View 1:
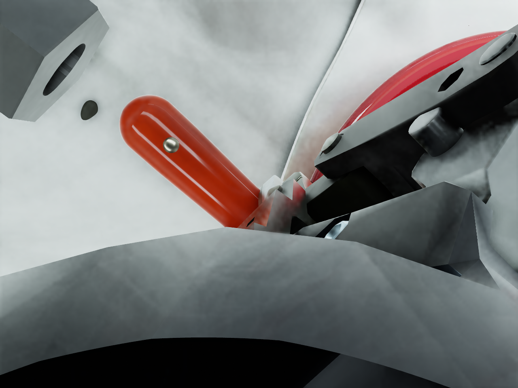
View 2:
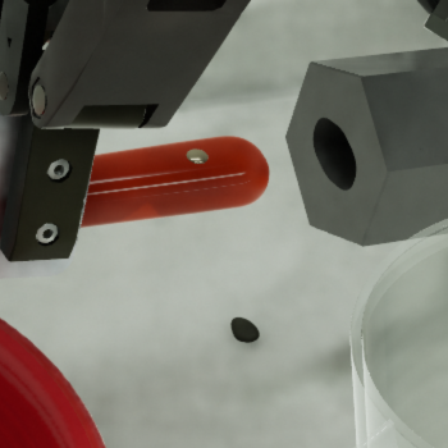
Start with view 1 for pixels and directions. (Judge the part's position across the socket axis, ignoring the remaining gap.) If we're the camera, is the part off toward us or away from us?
toward us
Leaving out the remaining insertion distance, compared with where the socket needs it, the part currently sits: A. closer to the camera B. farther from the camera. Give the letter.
A
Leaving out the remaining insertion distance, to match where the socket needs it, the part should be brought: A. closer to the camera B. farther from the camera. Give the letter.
B
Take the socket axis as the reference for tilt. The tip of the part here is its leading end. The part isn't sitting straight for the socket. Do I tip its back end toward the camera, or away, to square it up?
Toward
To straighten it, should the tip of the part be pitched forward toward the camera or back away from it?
The tip should be pitched back away from the camera.
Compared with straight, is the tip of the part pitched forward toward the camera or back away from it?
The tip is pitched forward toward the camera.
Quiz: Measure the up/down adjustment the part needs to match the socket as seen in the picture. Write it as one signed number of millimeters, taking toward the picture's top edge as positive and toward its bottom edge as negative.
-3 mm
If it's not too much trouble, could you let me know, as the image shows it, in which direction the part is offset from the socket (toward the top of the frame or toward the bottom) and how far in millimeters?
Toward the top of the frame, 3 mm
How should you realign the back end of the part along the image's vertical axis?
Tilt it up
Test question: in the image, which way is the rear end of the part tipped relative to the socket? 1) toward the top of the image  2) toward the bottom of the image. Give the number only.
2
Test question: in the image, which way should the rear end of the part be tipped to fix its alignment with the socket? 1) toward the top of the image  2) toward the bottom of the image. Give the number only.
1
